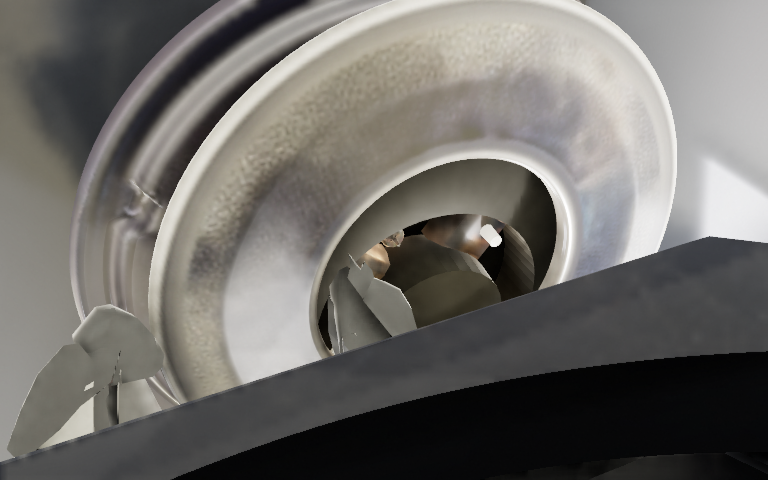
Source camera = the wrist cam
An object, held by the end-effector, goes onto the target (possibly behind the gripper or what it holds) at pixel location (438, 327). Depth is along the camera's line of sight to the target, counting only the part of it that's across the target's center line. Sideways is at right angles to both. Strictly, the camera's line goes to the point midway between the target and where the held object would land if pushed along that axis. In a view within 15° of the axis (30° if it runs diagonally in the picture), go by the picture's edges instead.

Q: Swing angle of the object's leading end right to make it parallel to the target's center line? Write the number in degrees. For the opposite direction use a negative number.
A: 1.4
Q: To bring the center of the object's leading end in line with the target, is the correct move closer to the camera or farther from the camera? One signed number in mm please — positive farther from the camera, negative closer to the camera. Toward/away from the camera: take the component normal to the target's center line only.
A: 27.1
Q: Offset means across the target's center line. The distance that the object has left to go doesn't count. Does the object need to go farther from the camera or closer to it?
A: Farther from the camera, by 27.1 mm.
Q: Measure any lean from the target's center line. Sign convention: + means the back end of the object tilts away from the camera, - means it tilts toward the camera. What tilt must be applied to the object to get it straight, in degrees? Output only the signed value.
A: +1.7
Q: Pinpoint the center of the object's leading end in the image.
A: [441, 273]
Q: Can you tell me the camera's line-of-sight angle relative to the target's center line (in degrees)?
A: 50.5
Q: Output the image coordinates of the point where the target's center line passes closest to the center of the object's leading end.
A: [452, 348]
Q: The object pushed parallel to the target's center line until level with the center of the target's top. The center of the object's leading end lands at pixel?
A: [426, 253]
